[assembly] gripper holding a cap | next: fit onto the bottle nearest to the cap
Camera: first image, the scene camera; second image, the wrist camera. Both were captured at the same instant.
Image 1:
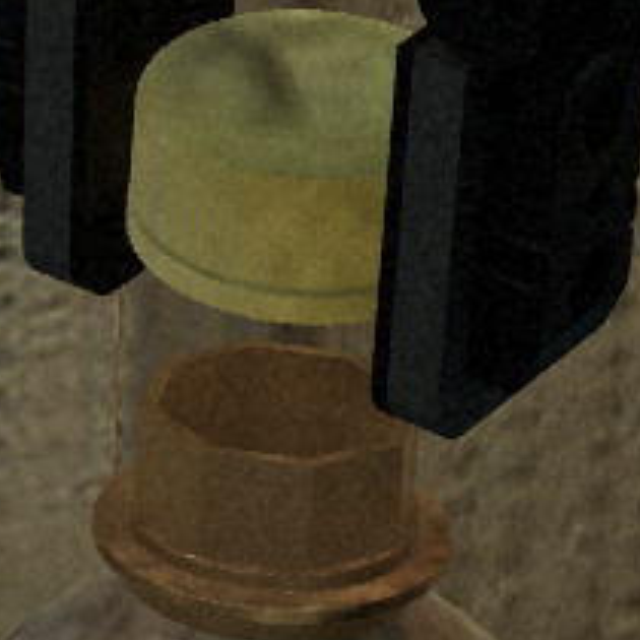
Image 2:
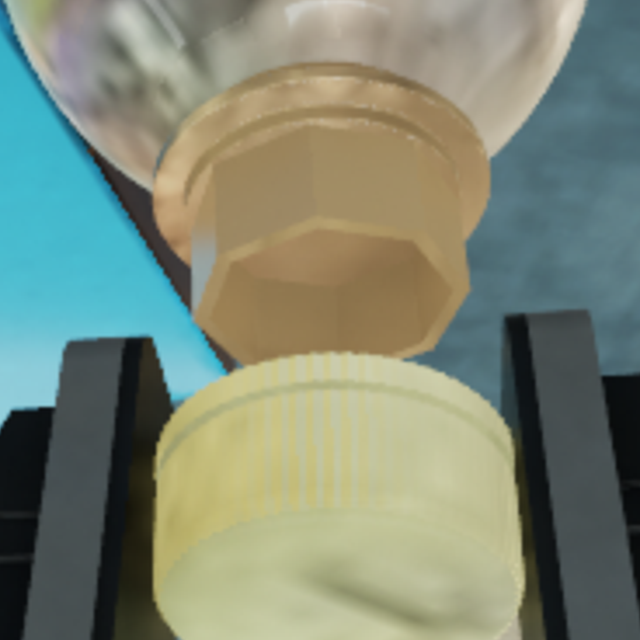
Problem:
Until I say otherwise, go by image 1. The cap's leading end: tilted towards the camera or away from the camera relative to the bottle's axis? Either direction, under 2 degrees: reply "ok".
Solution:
Away
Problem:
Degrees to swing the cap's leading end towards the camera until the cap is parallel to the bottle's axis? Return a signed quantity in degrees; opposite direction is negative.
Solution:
7
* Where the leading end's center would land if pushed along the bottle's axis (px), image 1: [289, 401]
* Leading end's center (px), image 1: [303, 231]
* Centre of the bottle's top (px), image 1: [280, 401]
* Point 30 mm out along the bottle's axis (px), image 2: [352, 610]
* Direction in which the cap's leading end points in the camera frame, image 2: [0.01, -0.83, 0.56]
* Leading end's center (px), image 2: [335, 465]
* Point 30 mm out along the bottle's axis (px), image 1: [305, 85]
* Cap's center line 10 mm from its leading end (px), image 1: [309, 131]
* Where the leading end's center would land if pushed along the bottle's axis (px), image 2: [324, 309]
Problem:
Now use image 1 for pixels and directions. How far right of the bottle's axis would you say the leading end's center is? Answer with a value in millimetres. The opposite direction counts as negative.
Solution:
0.8
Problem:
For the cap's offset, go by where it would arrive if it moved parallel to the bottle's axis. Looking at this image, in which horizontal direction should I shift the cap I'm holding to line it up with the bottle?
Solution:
To the left.
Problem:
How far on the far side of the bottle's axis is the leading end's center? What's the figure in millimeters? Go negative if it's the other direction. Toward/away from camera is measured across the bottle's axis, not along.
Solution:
0.1
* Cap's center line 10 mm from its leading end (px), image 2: [335, 566]
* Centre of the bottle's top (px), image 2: [330, 305]
